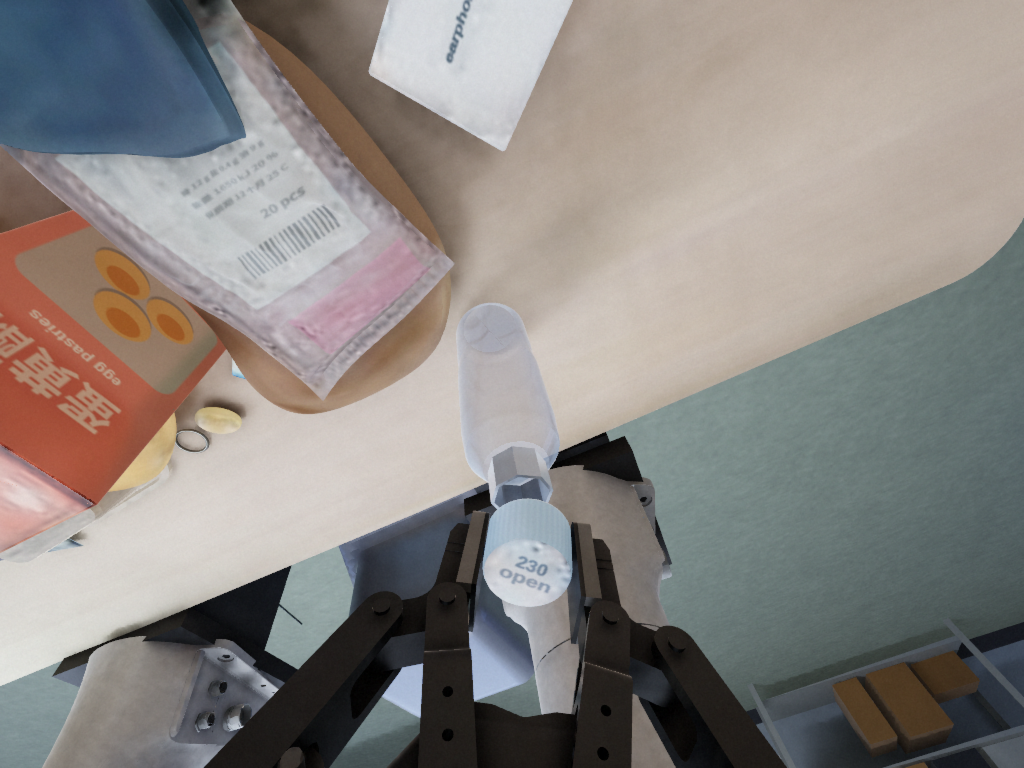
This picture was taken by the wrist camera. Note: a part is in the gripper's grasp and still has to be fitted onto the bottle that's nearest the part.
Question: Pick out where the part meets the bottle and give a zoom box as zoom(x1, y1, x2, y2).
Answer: zoom(450, 370, 670, 590)
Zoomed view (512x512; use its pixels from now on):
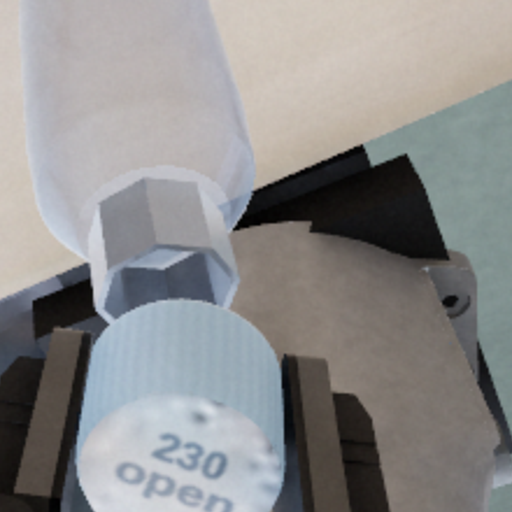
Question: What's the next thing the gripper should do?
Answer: Tilt the part's rear end 9 deg right and 14 deg to the far side, pivoting on its leading end. Move the part 3 mm to the far side. Then guide it straight on.
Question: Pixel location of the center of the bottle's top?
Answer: (167, 294)
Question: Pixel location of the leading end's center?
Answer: (183, 377)
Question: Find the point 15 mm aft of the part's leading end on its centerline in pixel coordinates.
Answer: (180, 440)
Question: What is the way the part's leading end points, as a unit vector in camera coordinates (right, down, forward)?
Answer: [0.07, -0.36, 0.93]
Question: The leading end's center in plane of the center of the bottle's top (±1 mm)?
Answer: No
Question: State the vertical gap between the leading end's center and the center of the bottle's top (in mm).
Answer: 22
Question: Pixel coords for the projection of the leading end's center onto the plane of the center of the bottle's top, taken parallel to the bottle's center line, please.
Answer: (165, 283)
